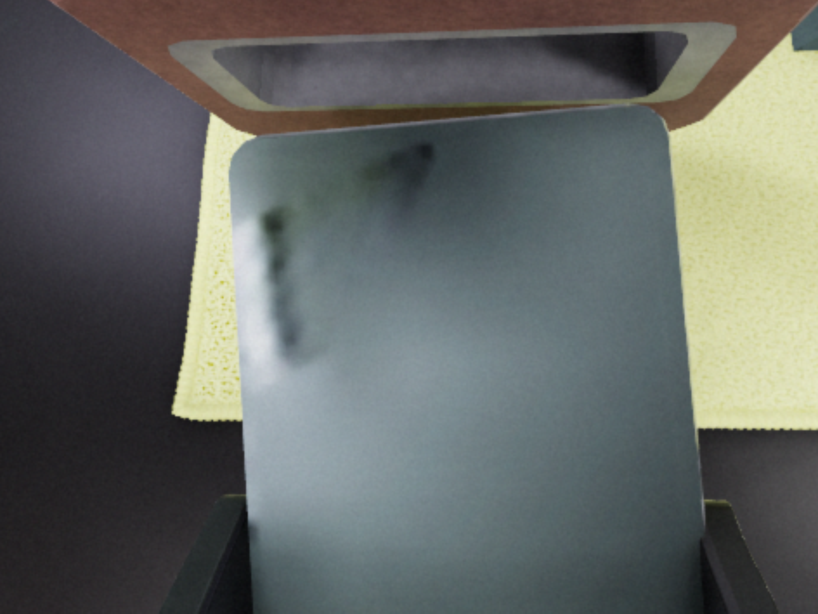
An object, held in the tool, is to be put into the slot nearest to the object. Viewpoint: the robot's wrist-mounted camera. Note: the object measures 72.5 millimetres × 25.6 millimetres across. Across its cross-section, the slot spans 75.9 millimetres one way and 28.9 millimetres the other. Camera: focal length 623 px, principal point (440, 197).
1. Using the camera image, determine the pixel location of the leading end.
(444, 127)
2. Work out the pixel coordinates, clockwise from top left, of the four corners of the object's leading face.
(232, 134), (657, 97), (625, 121), (281, 150)
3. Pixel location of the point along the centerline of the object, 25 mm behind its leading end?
(455, 268)
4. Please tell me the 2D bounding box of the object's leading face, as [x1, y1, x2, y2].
[232, 97, 657, 150]
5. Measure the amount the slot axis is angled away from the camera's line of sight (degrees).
68
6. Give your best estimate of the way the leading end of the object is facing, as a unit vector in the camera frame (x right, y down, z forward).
[-0.07, -1.00, 0.05]
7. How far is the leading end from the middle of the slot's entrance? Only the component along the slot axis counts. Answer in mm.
8.4 mm
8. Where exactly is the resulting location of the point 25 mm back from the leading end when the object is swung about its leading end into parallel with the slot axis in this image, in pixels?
(443, 268)
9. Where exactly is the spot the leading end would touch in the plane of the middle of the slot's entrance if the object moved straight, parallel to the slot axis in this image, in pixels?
(445, 82)
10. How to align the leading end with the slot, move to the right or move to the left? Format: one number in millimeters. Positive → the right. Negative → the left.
0.3
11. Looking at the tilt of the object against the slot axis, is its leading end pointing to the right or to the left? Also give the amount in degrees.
5 degrees left
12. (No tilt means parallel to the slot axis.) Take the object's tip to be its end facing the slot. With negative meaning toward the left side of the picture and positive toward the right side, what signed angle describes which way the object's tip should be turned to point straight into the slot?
+5°
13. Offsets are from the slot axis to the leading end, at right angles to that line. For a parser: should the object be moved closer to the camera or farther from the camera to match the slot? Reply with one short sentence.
It should be moved closer to the camera.
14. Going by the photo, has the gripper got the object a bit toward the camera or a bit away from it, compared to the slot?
A bit away from the camera, 3.5 mm.
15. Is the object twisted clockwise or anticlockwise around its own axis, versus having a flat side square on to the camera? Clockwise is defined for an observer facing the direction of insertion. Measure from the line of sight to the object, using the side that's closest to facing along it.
anticlockwise
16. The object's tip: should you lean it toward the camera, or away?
away
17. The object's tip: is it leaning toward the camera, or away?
toward
